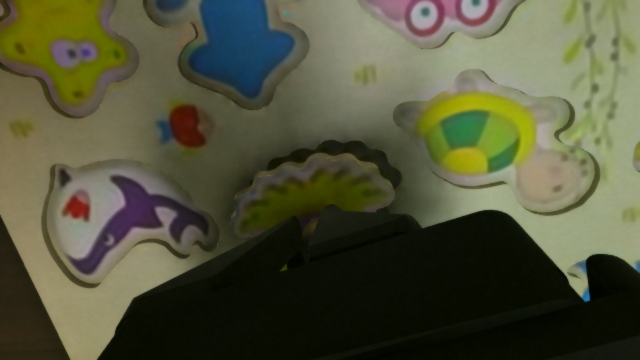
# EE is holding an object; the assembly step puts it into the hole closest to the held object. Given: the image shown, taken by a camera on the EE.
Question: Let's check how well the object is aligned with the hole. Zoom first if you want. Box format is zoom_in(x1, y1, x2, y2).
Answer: zoom_in(220, 30, 520, 330)
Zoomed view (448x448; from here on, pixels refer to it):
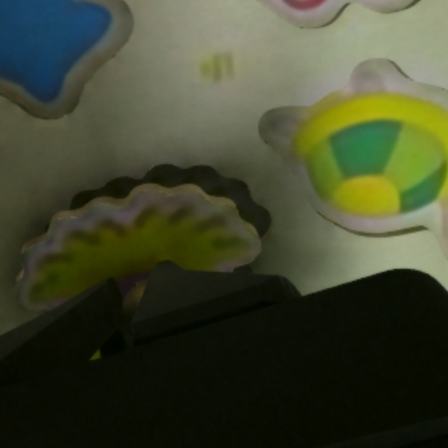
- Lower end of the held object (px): (142, 283)
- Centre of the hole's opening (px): (157, 269)
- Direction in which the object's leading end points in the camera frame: [-0.06, -0.50, 0.86]
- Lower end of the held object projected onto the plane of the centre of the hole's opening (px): (142, 272)

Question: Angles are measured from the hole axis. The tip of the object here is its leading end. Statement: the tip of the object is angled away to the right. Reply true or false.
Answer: false

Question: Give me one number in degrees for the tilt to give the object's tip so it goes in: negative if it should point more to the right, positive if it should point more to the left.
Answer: -3°

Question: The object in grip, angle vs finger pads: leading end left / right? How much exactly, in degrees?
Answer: 0°

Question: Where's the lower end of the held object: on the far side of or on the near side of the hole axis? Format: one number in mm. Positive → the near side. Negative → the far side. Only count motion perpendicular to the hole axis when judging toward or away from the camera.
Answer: -0.6

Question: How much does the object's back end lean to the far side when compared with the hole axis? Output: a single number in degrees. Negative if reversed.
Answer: +10

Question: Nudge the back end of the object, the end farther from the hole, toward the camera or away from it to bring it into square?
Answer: Toward the camera
